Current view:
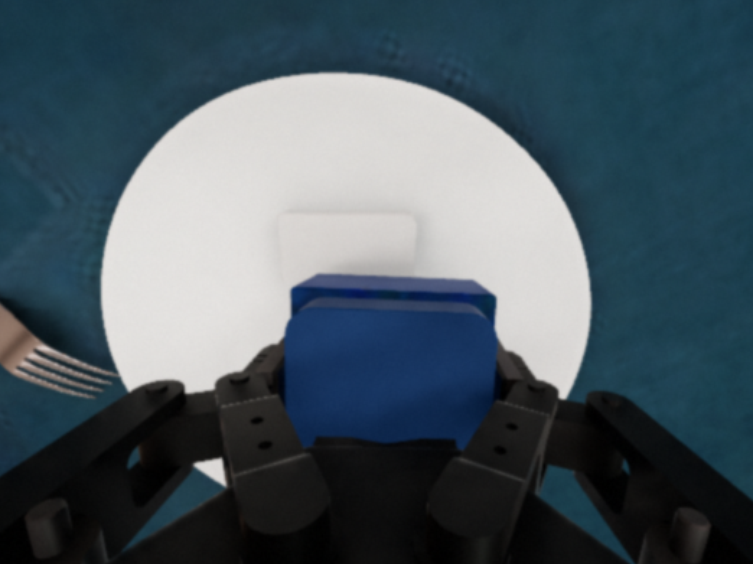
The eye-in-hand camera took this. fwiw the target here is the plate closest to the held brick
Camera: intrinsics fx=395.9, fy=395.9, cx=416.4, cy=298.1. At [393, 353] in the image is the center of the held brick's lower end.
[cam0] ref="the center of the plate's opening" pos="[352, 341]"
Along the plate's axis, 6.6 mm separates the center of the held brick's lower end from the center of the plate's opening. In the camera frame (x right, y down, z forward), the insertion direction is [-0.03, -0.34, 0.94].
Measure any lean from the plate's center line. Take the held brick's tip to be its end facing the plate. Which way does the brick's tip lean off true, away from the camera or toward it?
Away

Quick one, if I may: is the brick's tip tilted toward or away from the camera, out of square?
Away

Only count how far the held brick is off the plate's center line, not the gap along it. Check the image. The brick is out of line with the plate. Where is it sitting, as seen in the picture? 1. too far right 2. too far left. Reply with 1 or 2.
1

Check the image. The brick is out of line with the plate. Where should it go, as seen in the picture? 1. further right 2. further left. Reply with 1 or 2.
2

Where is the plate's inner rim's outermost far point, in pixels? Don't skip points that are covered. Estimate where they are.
[326, 513]

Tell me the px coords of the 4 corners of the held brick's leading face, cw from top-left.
[315, 273], [476, 279], [465, 427], [315, 423]

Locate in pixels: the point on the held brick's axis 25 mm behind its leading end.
[392, 374]

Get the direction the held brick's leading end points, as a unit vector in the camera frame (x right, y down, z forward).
[-0.03, -0.18, 0.98]

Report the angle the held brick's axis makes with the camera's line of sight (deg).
18

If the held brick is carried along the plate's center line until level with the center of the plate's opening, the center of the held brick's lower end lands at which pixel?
[394, 346]

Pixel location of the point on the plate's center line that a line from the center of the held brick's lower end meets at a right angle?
[350, 348]
